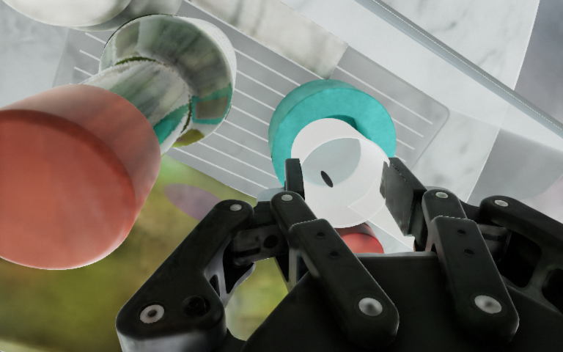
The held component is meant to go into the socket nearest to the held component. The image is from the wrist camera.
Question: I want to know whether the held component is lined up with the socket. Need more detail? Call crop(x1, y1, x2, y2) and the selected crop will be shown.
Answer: crop(250, 50, 420, 220)
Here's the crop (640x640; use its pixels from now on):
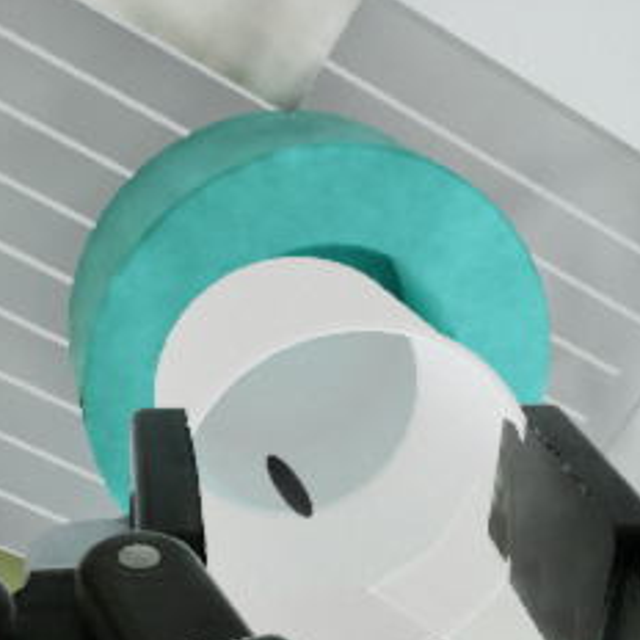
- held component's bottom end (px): [288, 391]
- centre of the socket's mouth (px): [320, 385]
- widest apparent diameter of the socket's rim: 290 px
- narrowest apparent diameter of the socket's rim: 258 px
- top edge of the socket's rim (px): [330, 243]
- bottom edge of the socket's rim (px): [311, 514]
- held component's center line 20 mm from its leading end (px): [310, 430]
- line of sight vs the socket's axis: 25 degrees
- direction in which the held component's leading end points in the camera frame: [-0.03, -0.35, 0.94]
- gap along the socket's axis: 0.003 m
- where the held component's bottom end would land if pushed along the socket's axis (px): [284, 384]
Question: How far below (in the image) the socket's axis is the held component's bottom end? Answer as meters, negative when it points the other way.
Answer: 0.000
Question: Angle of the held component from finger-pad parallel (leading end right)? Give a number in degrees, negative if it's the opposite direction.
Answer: 0
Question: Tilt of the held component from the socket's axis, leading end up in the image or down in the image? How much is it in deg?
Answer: 4 degrees down
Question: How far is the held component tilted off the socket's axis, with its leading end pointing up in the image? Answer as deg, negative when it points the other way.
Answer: -4
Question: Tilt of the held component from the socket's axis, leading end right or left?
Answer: right
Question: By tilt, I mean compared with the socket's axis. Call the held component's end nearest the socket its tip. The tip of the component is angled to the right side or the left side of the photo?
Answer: It is angled to the right side.
